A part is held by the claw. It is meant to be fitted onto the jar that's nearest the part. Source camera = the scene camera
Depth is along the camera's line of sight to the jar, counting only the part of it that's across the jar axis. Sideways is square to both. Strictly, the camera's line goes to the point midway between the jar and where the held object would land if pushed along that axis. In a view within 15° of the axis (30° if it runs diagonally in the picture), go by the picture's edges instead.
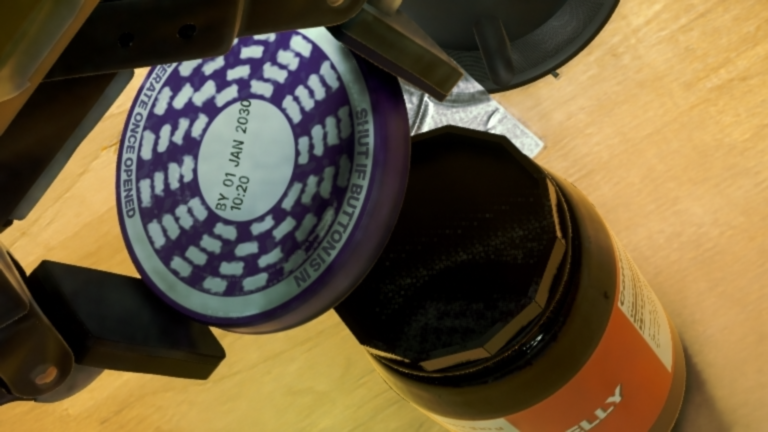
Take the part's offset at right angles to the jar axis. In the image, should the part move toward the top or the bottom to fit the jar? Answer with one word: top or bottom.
top
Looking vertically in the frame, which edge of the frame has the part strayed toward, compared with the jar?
The bottom edge
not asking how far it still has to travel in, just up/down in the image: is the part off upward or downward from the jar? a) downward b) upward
a
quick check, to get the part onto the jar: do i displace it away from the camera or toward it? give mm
toward the camera, 5.3 mm
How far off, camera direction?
5.3 mm too far from the camera.
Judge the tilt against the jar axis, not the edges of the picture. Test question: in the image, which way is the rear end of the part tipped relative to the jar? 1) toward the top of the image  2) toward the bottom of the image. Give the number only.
2
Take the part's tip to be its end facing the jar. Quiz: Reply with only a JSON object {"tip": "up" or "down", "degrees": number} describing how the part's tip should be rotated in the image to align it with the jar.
{"tip": "down", "degrees": 14.2}
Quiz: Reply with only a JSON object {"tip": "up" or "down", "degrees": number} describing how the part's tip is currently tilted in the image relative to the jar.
{"tip": "up", "degrees": 14.2}
